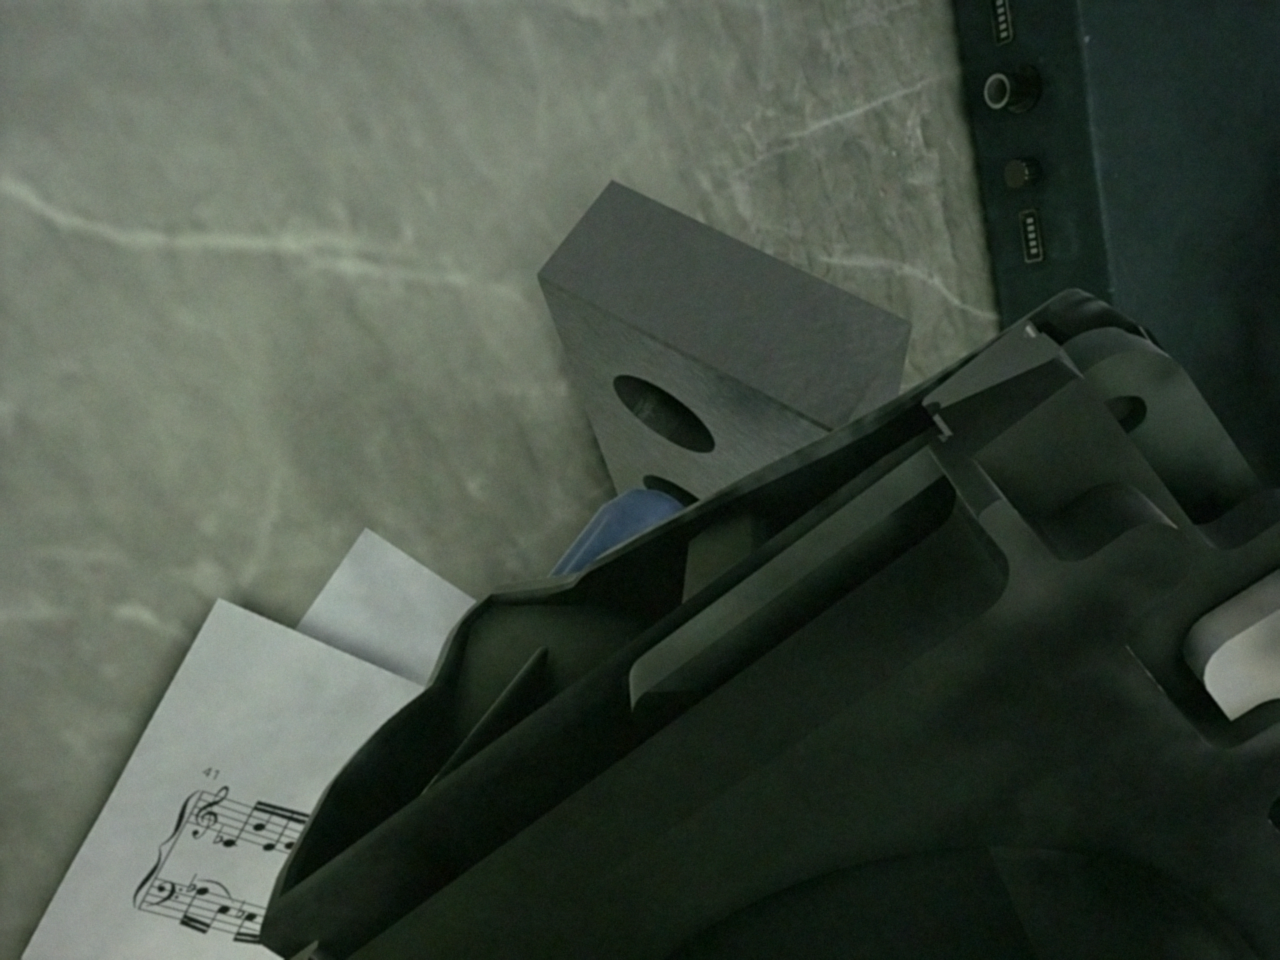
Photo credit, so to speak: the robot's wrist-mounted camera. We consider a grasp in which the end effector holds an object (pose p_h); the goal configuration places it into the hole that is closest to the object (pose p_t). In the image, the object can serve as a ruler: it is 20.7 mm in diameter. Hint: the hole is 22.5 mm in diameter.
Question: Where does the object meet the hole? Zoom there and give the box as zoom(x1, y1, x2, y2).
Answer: zoom(520, 310, 910, 700)
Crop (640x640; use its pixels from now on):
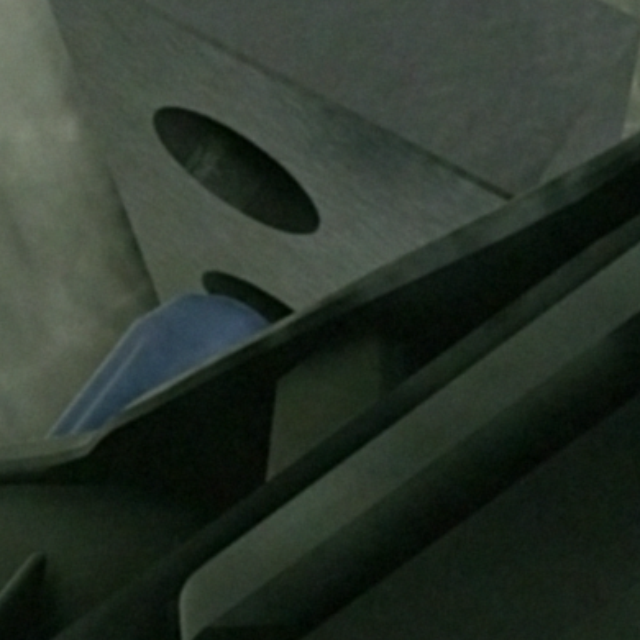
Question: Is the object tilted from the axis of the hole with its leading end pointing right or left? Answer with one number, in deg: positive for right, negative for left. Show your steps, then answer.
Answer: Leading end at (251, 326)
10 mm back along its center line: (198, 396)
If it were straight, that would be at (200, 399)
The difference has a component of 3.2 px left
At about 9.26 px/mm, that's 3.2 / 9.26 = 0.3 mm
Its tail end leans asin(0.3 / 10) = 2° that way, so its leading end points right
Answer: 2
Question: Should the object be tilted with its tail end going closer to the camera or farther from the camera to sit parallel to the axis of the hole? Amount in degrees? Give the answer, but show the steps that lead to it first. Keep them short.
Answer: If it were straight, the object would be seen about 75° from end-on
It's seen about 73° from end-on
Its tail end leans 75 - 73 = 2° closer to the camera, so its leading end points farther from the camera
Answer: 2° farther
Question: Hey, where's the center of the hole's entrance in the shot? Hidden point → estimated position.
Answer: (235, 172)
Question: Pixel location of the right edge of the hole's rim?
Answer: (317, 230)
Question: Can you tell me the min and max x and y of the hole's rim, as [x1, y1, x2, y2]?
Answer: [153, 106, 320, 234]
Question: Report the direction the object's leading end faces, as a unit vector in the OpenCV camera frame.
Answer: [0.58, -0.76, 0.30]
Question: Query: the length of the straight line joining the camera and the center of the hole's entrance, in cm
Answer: 20.1 cm
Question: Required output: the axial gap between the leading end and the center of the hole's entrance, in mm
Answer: 13.8
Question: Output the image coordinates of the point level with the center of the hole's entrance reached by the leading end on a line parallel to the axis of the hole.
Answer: (319, 228)
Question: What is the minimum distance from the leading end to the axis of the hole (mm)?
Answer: 11.3
